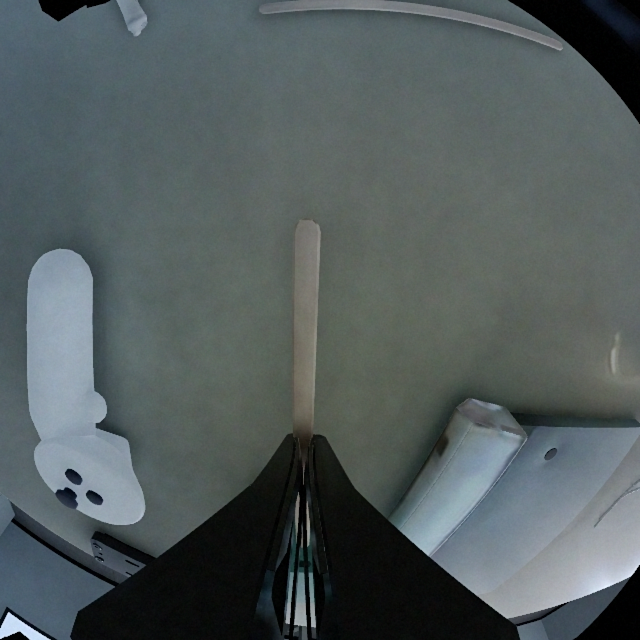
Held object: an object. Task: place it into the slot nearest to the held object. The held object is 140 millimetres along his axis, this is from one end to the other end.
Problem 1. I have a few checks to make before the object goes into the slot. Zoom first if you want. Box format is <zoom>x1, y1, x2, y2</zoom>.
<zoom>270, 490, 370, 590</zoom>
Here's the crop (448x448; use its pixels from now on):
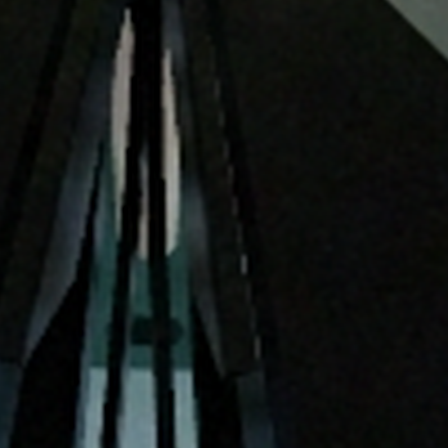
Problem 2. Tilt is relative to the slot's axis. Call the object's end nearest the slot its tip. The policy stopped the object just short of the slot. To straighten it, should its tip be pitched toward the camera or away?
Its tip should be pitched toward the camera.
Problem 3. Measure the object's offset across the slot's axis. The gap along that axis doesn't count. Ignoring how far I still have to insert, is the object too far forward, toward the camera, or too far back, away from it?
It's too far back.
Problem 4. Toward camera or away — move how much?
5.2 mm toward the camera.
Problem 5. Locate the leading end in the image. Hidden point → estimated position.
[146, 254]
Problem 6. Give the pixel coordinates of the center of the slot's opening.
[144, 330]
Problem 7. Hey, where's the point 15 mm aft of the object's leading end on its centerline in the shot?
[146, 193]
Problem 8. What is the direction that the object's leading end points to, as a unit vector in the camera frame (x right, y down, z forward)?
[-0.04, 0.91, 0.41]
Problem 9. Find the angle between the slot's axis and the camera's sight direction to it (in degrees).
26 deg
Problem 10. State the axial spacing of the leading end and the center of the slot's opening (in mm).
9.1 mm
